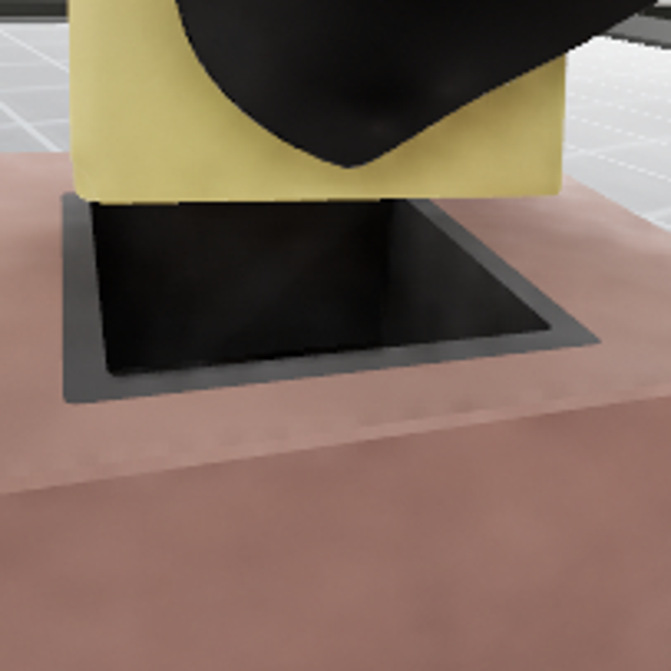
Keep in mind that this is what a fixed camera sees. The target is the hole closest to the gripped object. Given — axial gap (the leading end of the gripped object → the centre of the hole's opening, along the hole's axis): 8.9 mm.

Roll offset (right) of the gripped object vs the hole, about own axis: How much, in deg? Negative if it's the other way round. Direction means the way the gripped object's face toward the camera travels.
-8
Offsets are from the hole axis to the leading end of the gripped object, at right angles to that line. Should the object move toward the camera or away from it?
away
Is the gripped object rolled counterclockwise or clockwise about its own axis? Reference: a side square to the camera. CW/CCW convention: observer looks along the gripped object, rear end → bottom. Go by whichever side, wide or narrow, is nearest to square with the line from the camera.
counterclockwise
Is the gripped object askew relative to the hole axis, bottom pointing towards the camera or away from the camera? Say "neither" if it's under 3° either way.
towards
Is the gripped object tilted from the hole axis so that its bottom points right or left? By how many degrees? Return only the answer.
3° right
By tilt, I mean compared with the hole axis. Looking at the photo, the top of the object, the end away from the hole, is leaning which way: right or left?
left
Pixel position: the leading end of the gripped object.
[298, 172]
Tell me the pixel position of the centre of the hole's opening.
[292, 256]
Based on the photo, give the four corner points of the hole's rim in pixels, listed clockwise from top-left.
[90, 200], [398, 188], [554, 329], [100, 379]
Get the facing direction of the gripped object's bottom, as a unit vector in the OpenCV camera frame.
[-0.01, 1.00, 0.09]
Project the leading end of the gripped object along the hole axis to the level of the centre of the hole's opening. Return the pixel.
[293, 264]
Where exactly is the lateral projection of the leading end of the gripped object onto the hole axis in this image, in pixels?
[297, 167]
